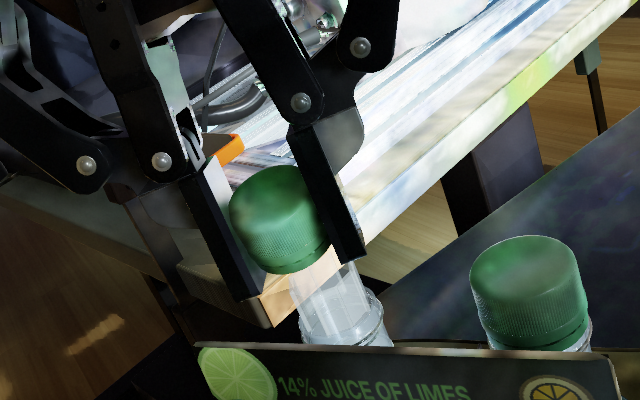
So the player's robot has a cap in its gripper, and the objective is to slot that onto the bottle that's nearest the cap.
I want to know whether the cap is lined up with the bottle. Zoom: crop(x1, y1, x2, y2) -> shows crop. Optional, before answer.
crop(180, 160, 360, 340)
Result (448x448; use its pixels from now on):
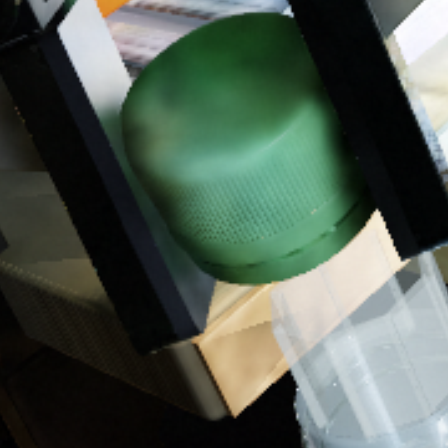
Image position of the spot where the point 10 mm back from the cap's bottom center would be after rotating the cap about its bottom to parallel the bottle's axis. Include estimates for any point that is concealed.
(251, 128)
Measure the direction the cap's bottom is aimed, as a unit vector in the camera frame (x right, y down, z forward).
[0.35, 0.68, 0.64]
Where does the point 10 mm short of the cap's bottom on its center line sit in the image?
(249, 141)
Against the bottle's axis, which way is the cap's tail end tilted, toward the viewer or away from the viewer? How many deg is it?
13 degrees toward
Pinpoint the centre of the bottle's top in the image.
(350, 283)
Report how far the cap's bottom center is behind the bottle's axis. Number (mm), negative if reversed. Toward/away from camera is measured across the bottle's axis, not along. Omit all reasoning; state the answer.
5.7
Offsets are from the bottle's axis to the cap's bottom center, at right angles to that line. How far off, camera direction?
5.7 mm too far from the camera.
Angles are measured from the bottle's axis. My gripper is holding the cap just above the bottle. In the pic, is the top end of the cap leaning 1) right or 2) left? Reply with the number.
2
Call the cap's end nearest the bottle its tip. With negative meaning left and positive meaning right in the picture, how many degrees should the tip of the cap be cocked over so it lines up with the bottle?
-5°
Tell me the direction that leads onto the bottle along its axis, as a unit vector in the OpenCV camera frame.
[0.34, 0.82, 0.45]
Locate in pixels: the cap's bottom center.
(283, 199)
